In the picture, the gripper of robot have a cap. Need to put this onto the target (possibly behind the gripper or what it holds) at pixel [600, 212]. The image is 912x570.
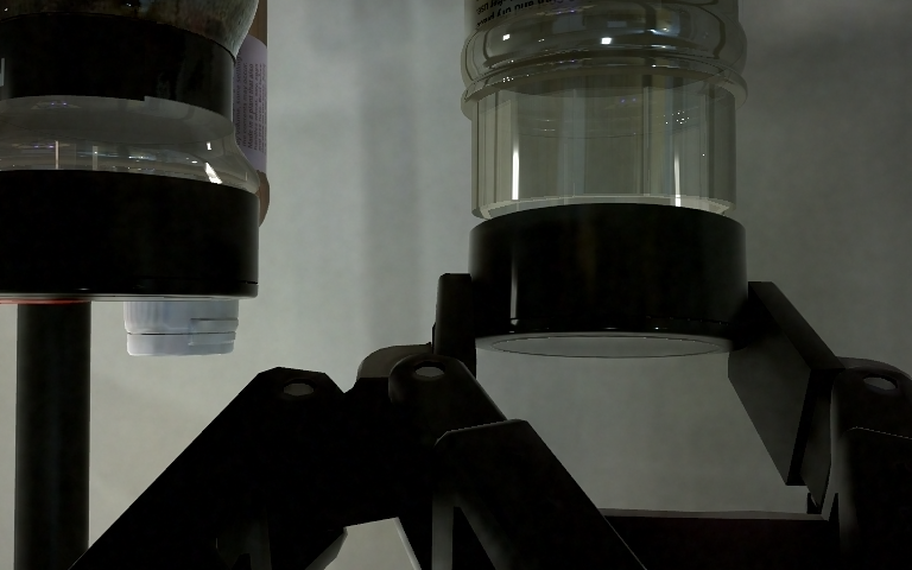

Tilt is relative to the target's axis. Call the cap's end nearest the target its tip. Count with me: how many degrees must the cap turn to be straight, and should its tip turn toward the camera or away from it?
7 degrees, toward the camera.

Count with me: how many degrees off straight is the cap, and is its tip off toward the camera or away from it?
7 degrees, away from the camera.

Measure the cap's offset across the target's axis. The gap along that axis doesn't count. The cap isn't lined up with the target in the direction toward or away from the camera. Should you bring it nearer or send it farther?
Nearer

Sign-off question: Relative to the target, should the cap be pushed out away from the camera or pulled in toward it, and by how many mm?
In toward the camera, 4 mm

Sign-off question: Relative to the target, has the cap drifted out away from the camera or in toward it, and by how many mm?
Out away from the camera, 4 mm
